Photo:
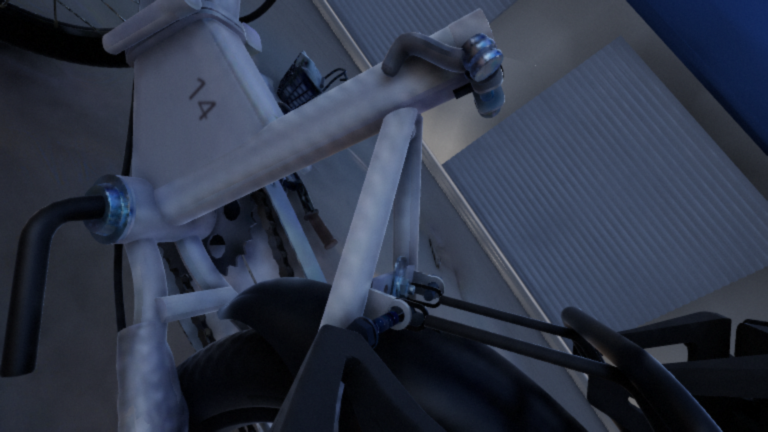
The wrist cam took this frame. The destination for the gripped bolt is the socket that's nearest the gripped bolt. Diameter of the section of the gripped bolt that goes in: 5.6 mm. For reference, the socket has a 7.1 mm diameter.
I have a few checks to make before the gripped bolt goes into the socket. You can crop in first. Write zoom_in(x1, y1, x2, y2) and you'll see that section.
zoom_in(330, 270, 430, 370)
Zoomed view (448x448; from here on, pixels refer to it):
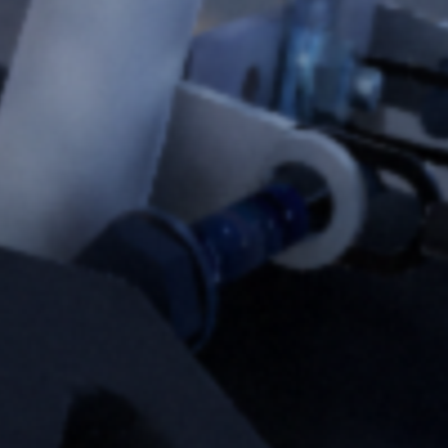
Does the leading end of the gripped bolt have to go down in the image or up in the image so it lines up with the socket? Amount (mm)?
up, 0.2 mm
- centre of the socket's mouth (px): x=295, y=202
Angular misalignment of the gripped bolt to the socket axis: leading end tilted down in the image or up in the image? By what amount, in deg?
up, 6 degrees
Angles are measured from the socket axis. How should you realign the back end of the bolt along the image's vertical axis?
Tilt it up
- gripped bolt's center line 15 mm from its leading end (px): x=175, y=271
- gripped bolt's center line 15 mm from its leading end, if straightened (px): x=223, y=260
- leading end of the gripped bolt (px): x=282, y=213
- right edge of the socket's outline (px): x=334, y=206
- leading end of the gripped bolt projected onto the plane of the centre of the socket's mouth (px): x=294, y=204
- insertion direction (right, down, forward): [0.34, 0.04, 0.94]
